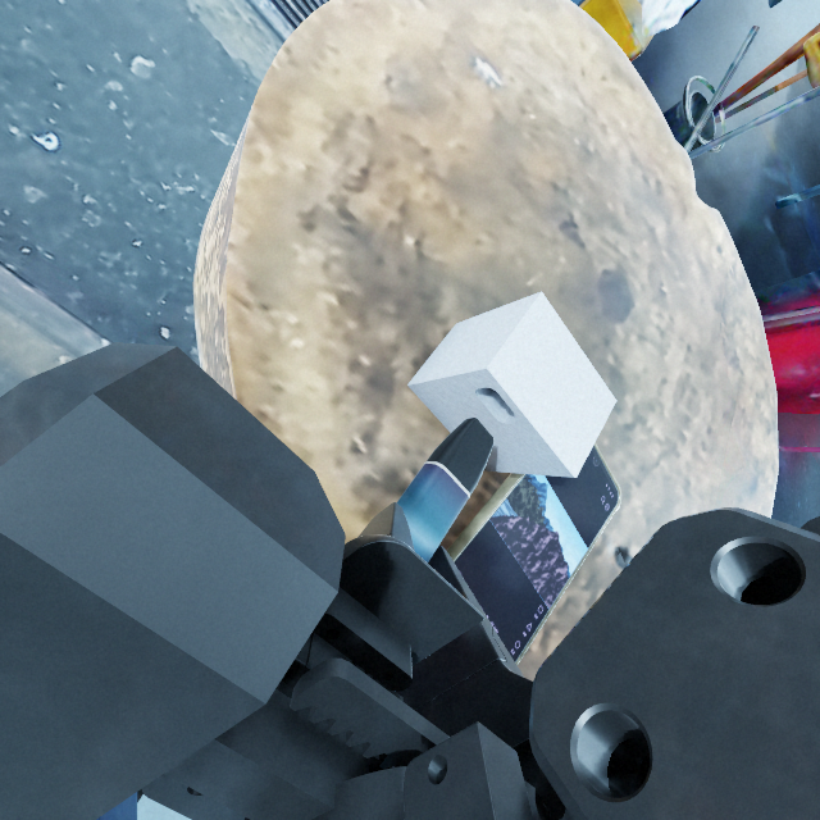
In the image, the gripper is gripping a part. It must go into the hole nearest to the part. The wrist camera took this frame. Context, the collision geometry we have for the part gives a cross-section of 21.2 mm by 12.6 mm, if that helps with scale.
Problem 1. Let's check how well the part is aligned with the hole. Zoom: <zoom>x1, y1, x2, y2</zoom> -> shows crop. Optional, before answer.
<zoom>380, 360, 600, 580</zoom>
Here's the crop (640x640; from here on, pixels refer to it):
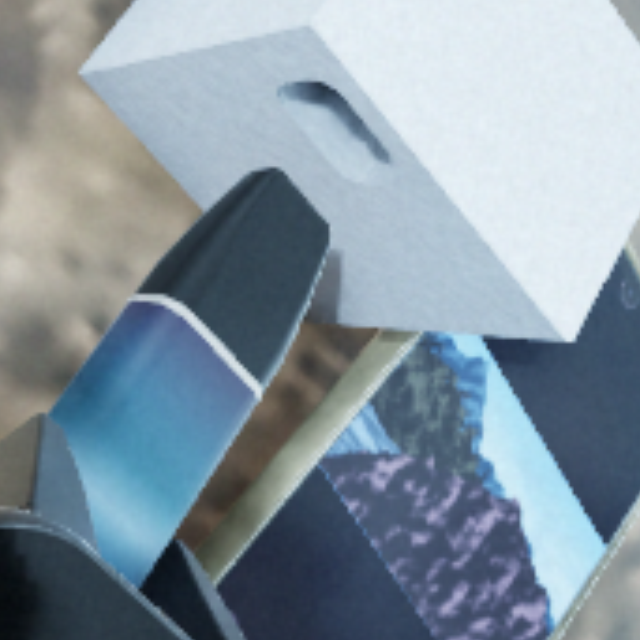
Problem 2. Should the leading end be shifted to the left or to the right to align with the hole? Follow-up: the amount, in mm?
Left, 0.1 mm
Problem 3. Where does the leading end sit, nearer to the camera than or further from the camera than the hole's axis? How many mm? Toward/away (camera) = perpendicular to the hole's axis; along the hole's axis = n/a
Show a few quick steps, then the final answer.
Leading end at (296, 199), hole at (339, 134)
Gap along the axis ≈ 14.2 mm
Pushed straight in, it lands at (344, 127)
Its miss has a component of 8.4 px nearer to the camera
Scale that way ≈ 3.53 px/mm
Offset = 8.4 / 3.53 = 2.4 mm
Final answer: Nearer, 2.4 mm
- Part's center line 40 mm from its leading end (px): (142, 426)
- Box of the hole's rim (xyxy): [277, 80, 402, 184]
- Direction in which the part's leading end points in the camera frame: [0.56, -0.71, 0.42]
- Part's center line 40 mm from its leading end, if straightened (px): (141, 427)
